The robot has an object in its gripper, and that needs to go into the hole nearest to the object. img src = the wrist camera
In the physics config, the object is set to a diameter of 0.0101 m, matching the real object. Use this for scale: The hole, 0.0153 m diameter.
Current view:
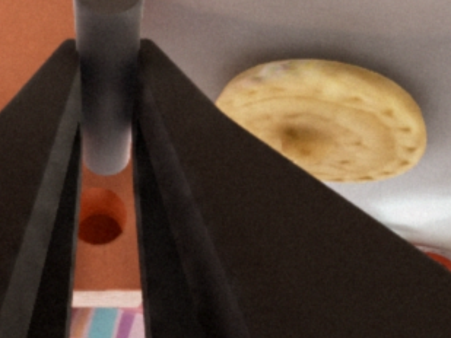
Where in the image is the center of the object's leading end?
[105, 159]
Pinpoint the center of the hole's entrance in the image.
[97, 215]
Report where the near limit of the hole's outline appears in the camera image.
[98, 245]
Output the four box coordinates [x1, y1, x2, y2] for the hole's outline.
[68, 187, 127, 245]
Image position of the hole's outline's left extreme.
[68, 216]
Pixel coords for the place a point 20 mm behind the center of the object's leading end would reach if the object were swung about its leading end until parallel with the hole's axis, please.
[105, 118]
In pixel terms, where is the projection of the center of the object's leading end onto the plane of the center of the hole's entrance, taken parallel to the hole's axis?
[105, 192]
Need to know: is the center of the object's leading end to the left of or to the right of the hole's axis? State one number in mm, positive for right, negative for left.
2.3
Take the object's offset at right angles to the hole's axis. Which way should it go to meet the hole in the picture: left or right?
Left
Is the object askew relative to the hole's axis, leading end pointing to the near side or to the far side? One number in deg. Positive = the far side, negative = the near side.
-10.2
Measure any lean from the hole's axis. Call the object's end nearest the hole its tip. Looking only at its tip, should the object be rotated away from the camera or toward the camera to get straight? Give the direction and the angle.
Away from the camera, 10.2°
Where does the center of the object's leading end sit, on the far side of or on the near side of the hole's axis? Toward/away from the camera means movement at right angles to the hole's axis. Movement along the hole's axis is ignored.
far side
